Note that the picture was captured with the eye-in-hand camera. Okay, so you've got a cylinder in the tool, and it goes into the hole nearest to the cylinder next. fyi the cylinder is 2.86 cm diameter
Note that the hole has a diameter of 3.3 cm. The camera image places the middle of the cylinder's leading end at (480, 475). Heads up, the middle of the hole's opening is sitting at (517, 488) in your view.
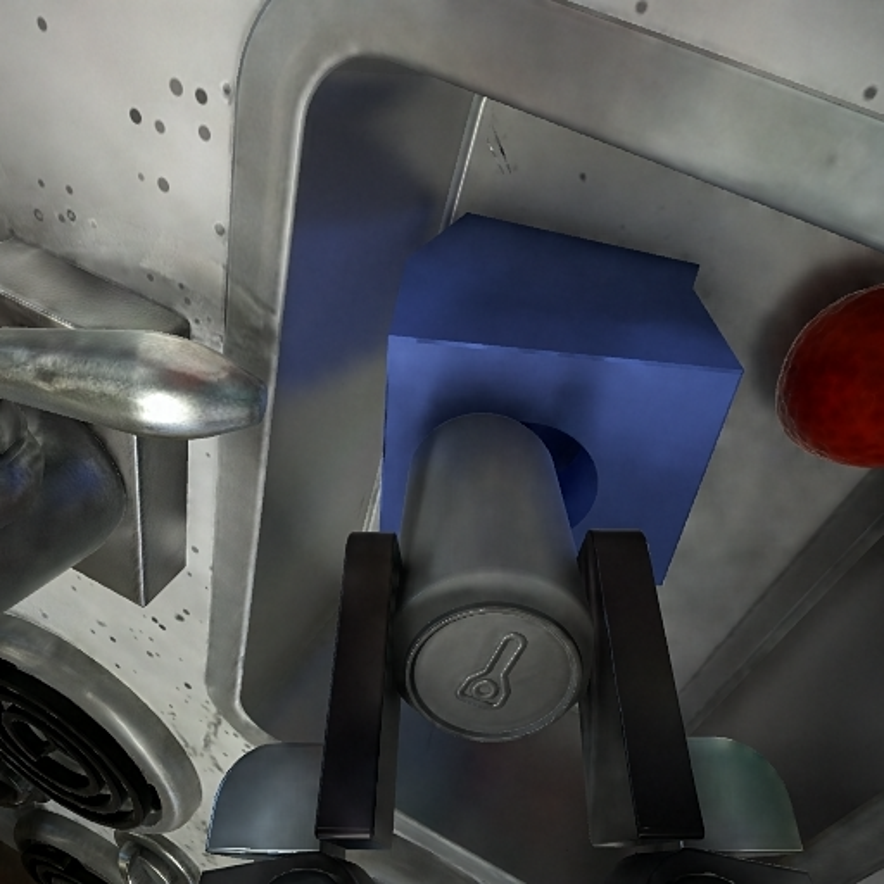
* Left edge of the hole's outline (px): (439, 490)
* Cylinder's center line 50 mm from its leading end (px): (491, 654)
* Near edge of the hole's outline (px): (516, 422)
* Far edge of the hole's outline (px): (518, 546)
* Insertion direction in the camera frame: [0.05, -0.57, 0.82]
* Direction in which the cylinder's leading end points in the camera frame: [0.02, -0.43, 0.90]
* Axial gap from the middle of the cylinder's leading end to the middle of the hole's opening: 5.0 mm
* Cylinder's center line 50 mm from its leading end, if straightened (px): (481, 696)
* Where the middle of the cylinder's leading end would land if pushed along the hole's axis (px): (480, 460)

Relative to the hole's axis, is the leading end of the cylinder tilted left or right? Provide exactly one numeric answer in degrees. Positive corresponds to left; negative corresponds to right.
2

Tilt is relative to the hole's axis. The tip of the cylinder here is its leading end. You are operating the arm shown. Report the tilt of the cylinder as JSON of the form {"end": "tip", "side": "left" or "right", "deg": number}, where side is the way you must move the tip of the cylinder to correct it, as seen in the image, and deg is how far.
{"end": "tip", "side": "right", "deg": 2}

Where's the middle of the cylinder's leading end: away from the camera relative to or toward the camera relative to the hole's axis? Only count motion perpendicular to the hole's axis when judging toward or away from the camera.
Toward

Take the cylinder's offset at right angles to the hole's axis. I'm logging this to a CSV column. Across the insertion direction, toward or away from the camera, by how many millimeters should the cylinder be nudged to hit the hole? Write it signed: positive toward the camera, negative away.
-7.5

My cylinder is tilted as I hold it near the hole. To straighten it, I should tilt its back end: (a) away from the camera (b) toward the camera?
a

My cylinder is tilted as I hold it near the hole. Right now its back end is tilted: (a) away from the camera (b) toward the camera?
b

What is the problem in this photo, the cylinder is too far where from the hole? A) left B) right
A

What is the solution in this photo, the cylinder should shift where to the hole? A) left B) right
B
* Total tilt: 10 degrees
